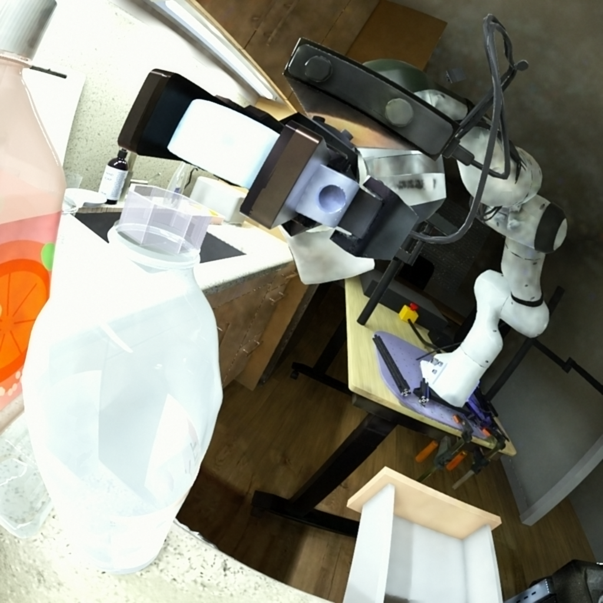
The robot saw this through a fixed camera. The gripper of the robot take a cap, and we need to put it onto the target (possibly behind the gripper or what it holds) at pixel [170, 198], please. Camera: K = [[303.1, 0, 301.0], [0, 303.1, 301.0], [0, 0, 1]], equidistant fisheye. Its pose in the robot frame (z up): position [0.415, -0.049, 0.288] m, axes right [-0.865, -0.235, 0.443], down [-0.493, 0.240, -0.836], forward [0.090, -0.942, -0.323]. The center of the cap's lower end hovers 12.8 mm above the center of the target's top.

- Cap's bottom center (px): (222, 172)
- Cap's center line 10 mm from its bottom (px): (240, 138)
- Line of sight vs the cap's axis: 86°
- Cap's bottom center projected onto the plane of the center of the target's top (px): (204, 215)
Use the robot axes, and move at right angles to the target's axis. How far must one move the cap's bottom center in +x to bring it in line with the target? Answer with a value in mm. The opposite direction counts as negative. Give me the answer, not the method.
+12.3
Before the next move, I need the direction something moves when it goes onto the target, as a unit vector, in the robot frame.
[0.00, 0.00, -1.00]
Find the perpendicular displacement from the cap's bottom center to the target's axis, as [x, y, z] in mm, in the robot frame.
[12.3, 0.8, 0.0]
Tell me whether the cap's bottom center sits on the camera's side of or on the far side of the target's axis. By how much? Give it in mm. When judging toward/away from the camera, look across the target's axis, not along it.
Camera's side, 6.1 mm
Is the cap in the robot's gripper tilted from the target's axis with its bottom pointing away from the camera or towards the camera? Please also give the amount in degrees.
Away, 1°
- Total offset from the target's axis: 12.3 mm
